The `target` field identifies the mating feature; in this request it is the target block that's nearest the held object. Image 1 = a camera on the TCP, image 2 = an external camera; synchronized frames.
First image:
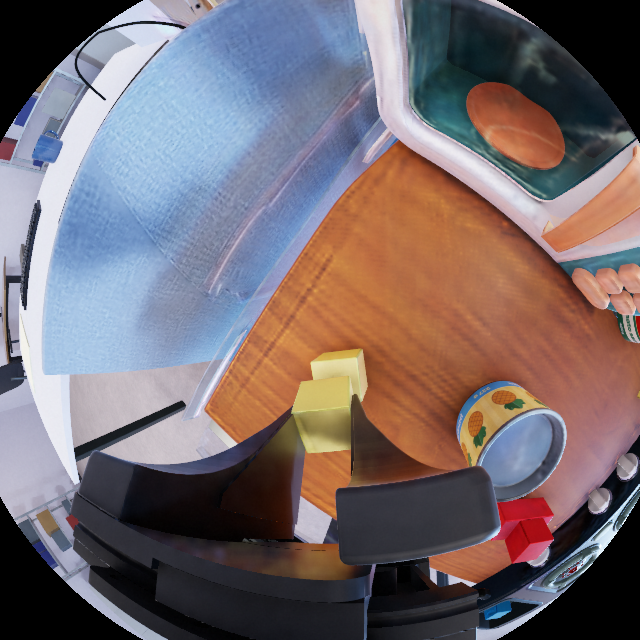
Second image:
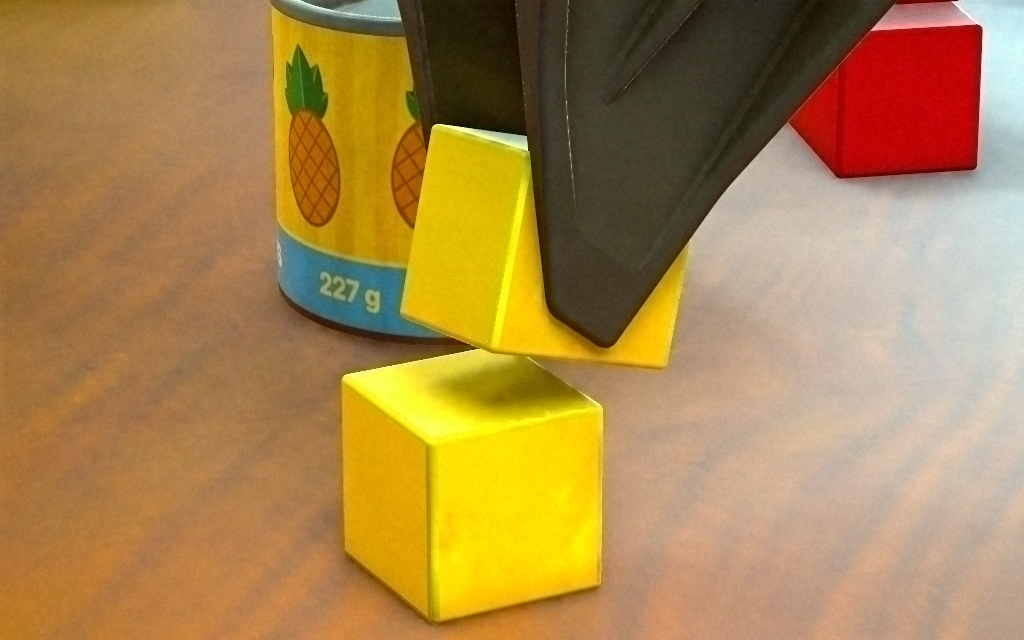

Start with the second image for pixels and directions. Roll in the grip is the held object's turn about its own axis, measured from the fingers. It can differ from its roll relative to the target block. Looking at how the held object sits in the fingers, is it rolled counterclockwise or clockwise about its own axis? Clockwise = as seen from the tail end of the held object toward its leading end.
counterclockwise
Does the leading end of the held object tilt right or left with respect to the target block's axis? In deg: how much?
10° left
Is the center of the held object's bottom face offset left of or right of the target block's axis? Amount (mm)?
9 mm right
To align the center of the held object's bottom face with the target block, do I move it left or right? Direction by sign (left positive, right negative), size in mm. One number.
9
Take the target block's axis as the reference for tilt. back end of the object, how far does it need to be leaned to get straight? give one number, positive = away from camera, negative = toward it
-14°
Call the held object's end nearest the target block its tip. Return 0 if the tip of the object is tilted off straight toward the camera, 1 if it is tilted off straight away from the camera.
0
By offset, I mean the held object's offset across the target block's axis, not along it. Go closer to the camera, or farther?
Closer.
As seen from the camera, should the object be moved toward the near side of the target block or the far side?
near
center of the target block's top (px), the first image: [336, 382]
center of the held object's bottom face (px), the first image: [330, 399]
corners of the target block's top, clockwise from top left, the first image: [309, 361], [357, 356], [363, 402], [317, 405]
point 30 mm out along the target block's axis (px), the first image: [323, 400]
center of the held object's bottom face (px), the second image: [531, 344]
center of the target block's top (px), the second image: [470, 389]
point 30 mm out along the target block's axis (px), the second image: [469, 196]
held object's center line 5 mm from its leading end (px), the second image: [537, 310]
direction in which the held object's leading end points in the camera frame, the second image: [-0.17, 0.98, 0.11]
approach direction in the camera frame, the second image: [0.00, 0.93, 0.35]
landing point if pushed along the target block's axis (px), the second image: [531, 387]
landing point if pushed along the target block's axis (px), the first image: [332, 395]
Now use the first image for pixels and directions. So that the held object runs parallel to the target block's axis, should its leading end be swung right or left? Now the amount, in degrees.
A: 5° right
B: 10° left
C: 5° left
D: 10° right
D
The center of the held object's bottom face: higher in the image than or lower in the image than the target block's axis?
lower
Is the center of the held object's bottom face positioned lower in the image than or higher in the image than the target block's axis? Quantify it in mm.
9 mm lower
